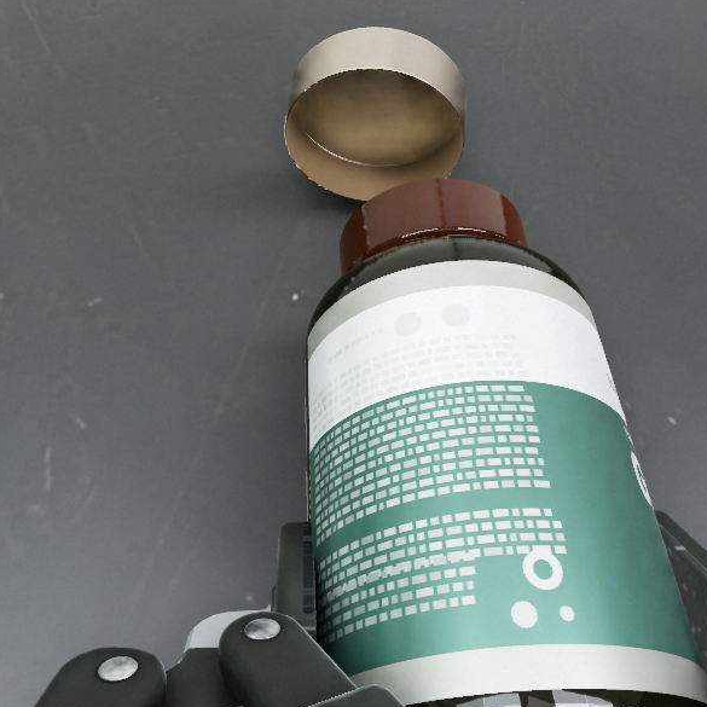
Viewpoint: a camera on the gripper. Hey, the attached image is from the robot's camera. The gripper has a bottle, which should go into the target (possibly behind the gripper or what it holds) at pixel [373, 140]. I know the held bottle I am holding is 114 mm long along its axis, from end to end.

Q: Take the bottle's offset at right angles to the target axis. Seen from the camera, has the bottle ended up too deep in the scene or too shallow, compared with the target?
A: Too shallow
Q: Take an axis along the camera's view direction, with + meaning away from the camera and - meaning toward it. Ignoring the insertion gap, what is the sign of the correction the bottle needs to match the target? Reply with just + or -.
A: +
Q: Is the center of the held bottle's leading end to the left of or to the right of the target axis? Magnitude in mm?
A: 17.0 mm right
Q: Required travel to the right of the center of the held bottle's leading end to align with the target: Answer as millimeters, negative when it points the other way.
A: -17.0
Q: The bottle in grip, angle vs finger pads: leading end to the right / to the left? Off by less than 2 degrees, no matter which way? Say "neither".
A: neither
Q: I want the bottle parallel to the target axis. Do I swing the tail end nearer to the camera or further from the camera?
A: Further
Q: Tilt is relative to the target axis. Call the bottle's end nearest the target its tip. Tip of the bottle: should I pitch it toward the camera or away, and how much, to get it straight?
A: Toward, 1.8°
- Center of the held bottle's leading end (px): (430, 244)
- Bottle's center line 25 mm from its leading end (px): (443, 326)
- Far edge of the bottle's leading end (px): (424, 300)
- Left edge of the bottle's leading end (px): (339, 247)
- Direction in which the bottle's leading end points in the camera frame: [-0.03, -0.75, 0.66]
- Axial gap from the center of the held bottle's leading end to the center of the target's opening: 43.6 mm
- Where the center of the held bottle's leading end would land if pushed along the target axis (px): (434, 126)
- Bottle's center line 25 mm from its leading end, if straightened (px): (428, 328)
